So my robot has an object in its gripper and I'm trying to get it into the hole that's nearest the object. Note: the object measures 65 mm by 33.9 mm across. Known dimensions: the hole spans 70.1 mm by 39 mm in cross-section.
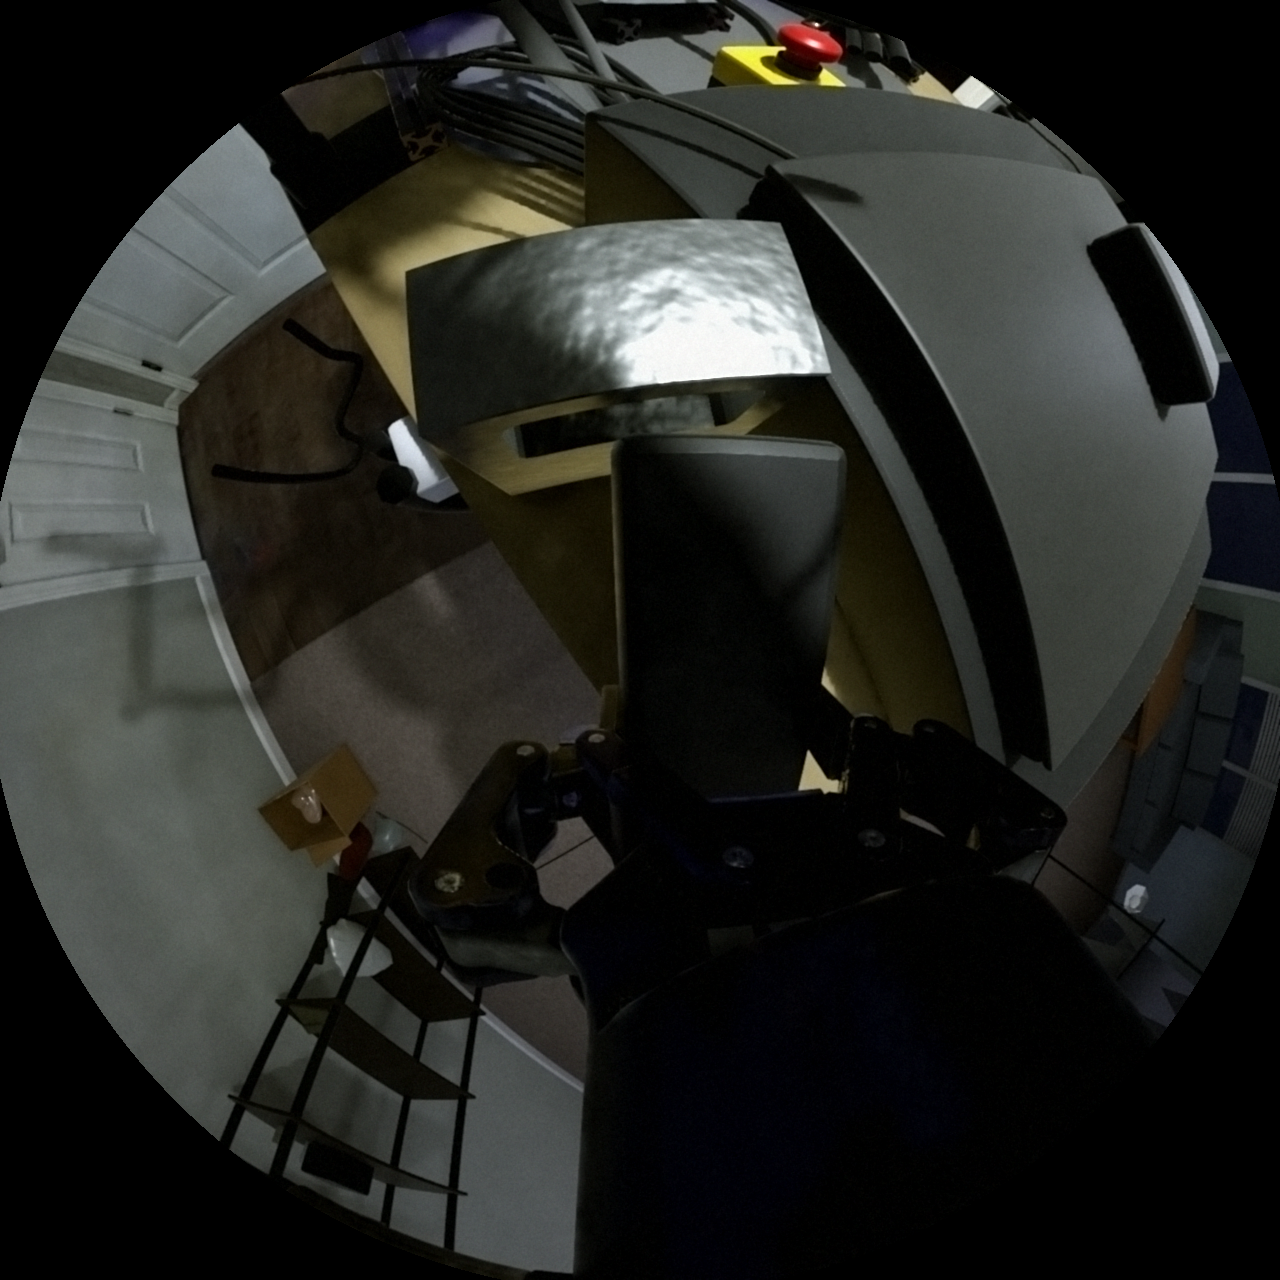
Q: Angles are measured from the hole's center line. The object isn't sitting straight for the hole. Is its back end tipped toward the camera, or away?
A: Away
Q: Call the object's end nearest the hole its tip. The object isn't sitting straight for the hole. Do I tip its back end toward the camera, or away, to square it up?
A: Toward
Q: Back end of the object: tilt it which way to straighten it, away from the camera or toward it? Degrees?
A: Toward the camera, 10°
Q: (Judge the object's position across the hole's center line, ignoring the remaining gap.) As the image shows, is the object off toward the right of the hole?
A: Yes
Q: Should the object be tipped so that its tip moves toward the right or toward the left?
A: Its tip should move toward the left.
